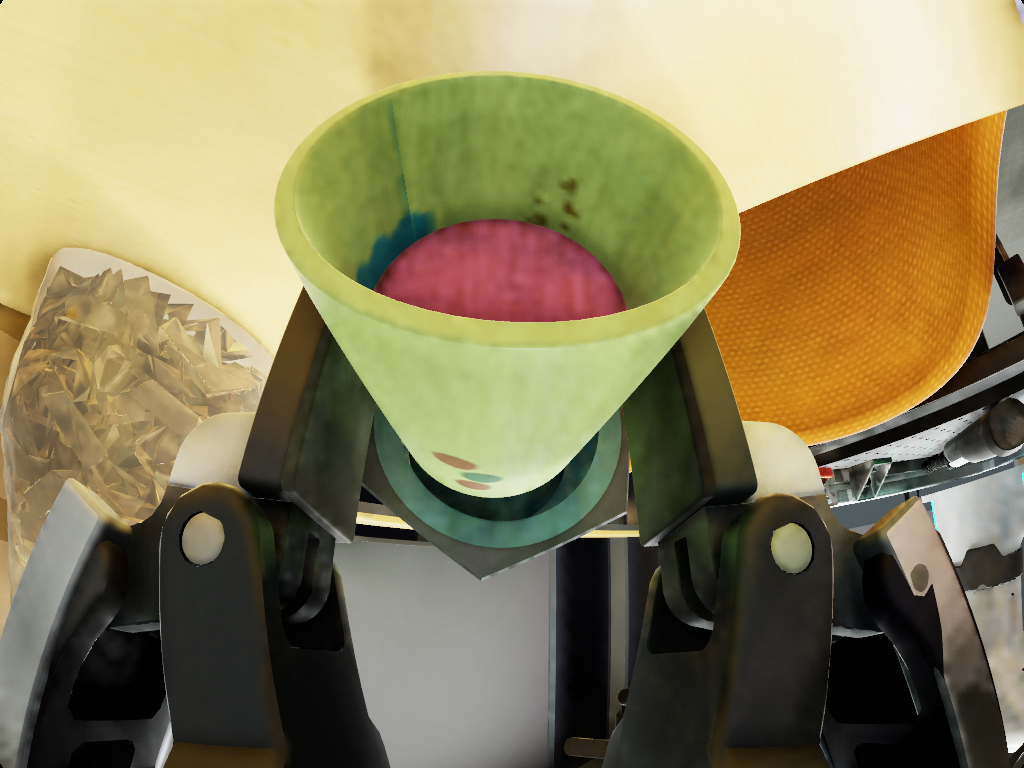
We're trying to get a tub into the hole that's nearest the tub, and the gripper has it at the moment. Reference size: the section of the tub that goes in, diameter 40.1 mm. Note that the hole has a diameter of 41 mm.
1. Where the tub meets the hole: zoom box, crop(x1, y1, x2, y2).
crop(210, 90, 740, 620)
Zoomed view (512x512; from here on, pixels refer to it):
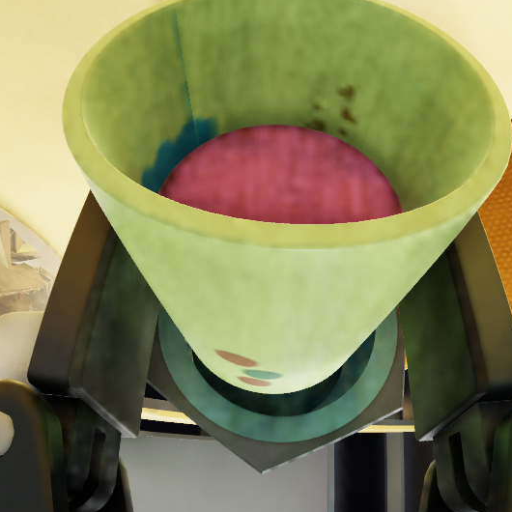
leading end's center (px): (272, 308)
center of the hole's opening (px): (281, 317)
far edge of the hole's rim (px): (312, 237)
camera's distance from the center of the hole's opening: 8.8 cm
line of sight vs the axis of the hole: 19°
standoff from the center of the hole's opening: 2.7 mm
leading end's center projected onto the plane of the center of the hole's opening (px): (271, 312)
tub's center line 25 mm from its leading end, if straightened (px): (291, 254)
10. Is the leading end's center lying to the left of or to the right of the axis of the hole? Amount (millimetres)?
2.4 mm left
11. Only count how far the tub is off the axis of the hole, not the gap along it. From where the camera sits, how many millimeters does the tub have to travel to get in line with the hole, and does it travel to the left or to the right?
2.4 mm, to the right
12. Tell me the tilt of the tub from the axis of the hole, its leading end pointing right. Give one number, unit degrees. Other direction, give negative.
7
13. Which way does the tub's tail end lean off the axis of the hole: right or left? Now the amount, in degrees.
7° left
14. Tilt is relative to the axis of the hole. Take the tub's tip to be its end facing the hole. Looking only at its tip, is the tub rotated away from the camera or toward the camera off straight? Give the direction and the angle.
Toward the camera, 5°
